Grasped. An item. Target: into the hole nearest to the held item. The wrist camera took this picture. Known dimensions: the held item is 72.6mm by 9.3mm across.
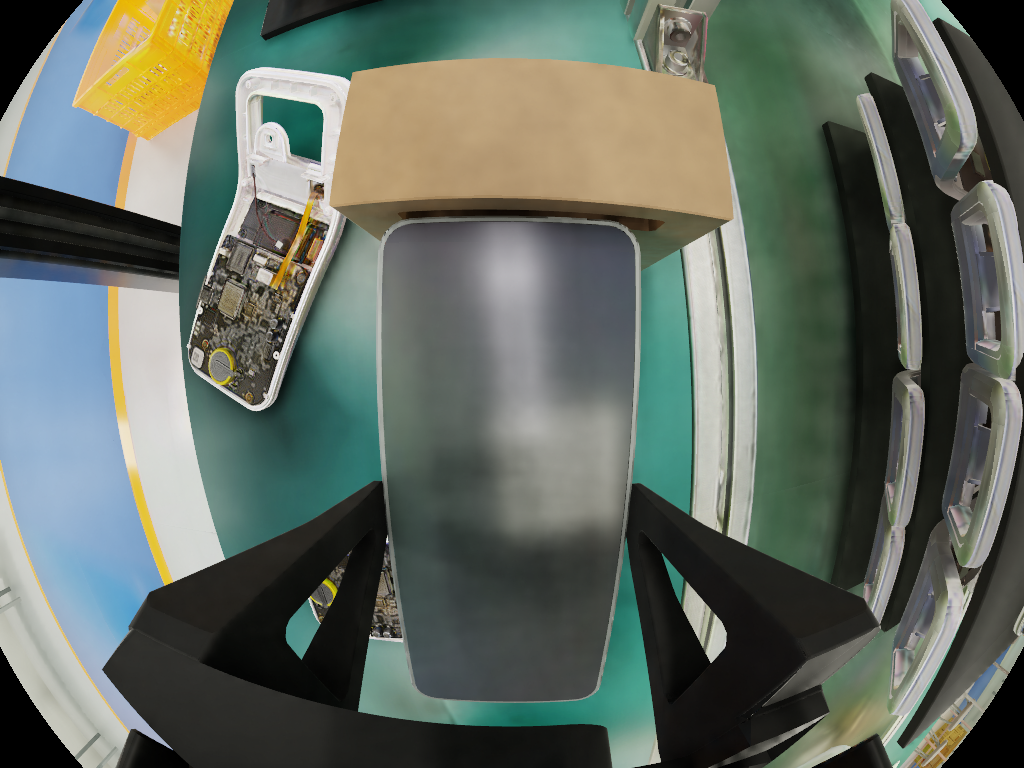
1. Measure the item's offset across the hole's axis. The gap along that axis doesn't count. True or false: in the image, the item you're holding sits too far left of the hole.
True
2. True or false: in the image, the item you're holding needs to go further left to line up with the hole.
False
